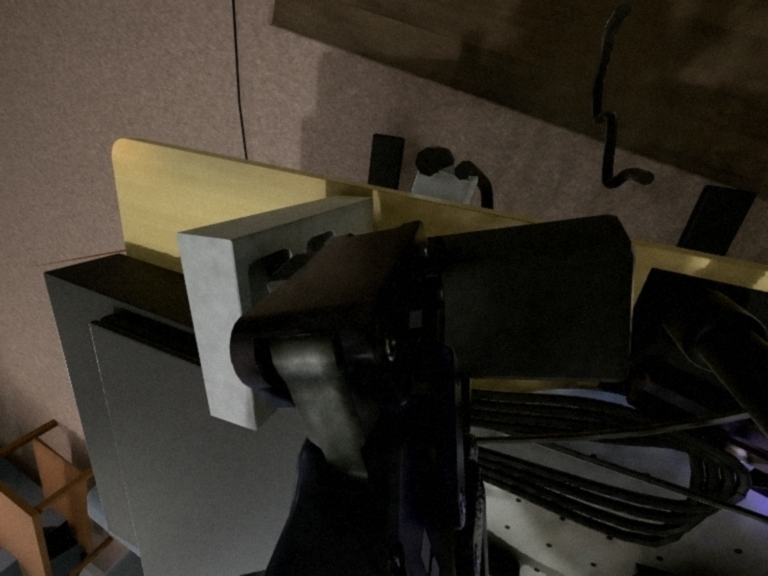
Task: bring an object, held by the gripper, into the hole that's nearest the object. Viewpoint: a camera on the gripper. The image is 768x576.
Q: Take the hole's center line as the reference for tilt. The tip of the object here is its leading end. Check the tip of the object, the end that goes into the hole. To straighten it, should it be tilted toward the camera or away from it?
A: Toward the camera

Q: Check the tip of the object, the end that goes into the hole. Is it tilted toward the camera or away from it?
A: Away from it

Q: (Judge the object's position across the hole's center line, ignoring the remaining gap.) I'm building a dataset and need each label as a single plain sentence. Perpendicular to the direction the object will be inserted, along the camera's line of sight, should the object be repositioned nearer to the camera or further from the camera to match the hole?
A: It should be repositioned nearer to the camera.

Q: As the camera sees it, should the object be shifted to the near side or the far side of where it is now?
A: the near side

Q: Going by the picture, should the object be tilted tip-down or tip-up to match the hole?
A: tip-up

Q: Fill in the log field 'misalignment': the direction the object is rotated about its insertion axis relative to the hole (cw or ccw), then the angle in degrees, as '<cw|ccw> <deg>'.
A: ccw 12

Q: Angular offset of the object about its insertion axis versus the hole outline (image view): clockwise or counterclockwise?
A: counterclockwise
